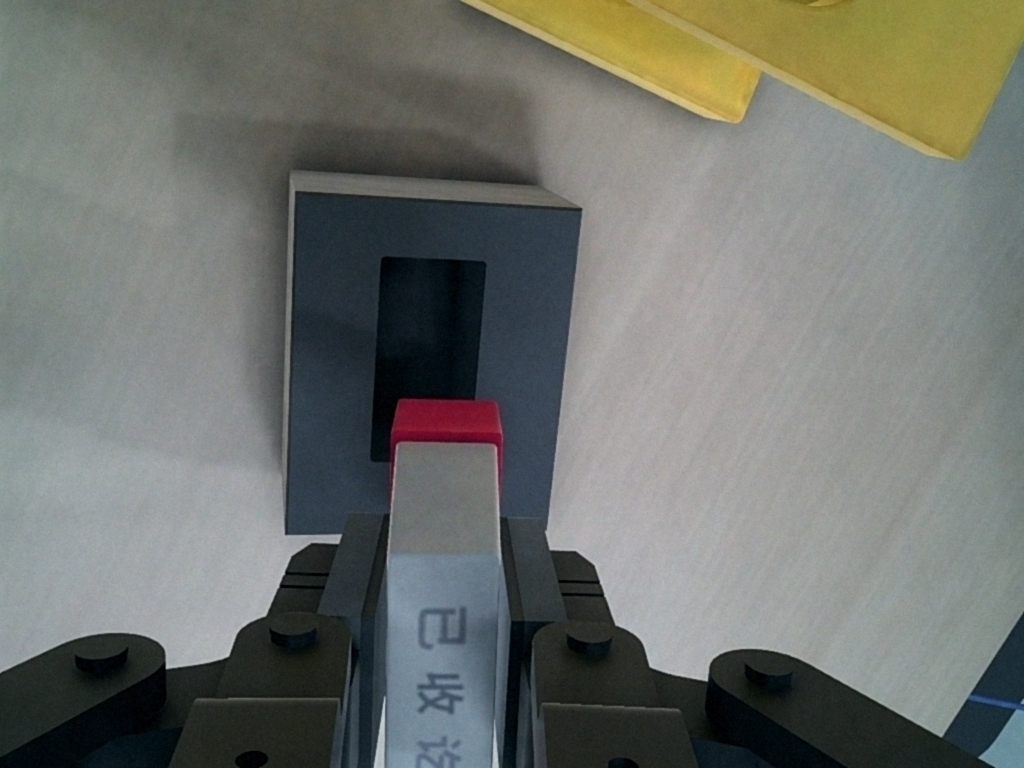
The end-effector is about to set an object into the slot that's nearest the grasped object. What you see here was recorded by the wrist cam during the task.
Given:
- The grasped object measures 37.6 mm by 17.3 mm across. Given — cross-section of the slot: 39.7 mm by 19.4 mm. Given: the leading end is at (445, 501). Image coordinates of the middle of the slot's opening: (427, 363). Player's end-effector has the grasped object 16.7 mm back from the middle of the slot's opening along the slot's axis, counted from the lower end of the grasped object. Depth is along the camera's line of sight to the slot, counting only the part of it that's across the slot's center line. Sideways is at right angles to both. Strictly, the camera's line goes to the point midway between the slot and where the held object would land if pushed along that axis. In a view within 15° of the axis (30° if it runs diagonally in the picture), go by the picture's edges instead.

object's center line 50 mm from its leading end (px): (442, 630)
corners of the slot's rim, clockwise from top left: (380, 256), (487, 261), (469, 462), (369, 462)
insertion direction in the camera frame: [-0.23, -0.31, 0.92]
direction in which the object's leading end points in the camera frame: [-0.05, -0.23, 0.97]
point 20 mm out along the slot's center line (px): (445, 398)
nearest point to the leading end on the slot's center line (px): (441, 391)
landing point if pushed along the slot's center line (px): (430, 465)
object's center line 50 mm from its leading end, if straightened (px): (507, 655)

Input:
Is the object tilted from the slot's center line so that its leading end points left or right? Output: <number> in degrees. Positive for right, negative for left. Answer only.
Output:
7.3

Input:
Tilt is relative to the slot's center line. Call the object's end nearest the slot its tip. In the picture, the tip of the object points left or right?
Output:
right

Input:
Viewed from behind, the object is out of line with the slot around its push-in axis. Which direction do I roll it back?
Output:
Clockwise

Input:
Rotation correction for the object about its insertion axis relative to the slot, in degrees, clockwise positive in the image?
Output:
+2.4

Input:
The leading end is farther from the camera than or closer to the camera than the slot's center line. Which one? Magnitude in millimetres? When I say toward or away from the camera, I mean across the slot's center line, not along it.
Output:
farther, 19.3 mm

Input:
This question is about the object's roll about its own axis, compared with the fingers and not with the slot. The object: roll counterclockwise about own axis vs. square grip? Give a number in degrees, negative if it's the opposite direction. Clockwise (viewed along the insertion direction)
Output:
0.8

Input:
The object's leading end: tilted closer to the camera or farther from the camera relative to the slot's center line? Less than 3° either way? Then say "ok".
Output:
farther
